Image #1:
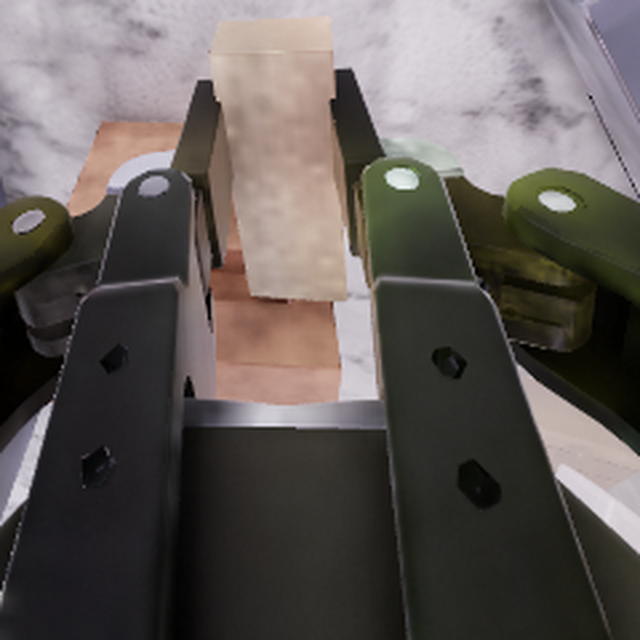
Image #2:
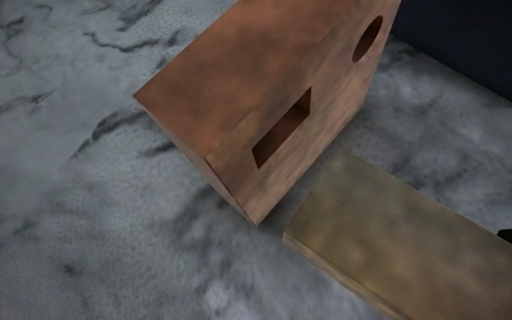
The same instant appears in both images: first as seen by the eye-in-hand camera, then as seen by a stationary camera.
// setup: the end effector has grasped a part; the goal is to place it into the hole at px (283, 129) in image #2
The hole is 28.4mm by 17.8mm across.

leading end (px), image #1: [298, 274]
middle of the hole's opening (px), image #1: [244, 274]
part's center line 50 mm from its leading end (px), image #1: [282, 128]
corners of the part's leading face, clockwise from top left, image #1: [255, 249], [344, 253], [348, 303], [250, 296]
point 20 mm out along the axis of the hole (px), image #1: [243, 232]
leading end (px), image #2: [310, 195]
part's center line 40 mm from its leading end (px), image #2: [469, 297]
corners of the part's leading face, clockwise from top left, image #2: [341, 145], [330, 169], [281, 242], [283, 230]
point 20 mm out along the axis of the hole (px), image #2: [332, 165]
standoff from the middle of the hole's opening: 23 mm
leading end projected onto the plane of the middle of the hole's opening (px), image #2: [245, 144]
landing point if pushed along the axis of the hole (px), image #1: [295, 324]

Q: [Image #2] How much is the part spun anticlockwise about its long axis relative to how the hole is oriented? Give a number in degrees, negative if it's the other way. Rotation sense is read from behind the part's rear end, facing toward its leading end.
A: -5

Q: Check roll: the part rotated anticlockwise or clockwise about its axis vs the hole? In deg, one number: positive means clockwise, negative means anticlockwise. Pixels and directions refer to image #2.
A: 5

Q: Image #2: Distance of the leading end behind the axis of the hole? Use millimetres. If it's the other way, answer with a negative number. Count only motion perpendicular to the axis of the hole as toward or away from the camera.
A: -19

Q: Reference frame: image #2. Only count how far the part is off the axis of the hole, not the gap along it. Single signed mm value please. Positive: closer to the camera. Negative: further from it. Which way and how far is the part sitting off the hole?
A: 19

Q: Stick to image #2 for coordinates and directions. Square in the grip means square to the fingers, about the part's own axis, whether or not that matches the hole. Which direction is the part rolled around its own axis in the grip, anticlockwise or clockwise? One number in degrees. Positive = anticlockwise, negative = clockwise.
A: -5

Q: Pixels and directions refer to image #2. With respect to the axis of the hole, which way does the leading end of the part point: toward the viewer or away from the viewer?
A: toward

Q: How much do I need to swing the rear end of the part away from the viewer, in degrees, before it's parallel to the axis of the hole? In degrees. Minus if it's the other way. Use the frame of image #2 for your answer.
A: -4

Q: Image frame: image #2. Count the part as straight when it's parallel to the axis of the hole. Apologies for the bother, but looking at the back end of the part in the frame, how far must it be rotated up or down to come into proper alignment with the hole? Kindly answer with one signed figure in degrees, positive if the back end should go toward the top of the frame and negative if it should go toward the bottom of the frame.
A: -6°

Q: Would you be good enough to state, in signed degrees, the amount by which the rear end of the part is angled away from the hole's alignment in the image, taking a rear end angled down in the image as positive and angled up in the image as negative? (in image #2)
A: -6°

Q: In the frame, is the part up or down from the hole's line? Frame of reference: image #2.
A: It's down from the line in the frame.

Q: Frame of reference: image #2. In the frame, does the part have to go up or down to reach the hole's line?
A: It has to go up in the frame.
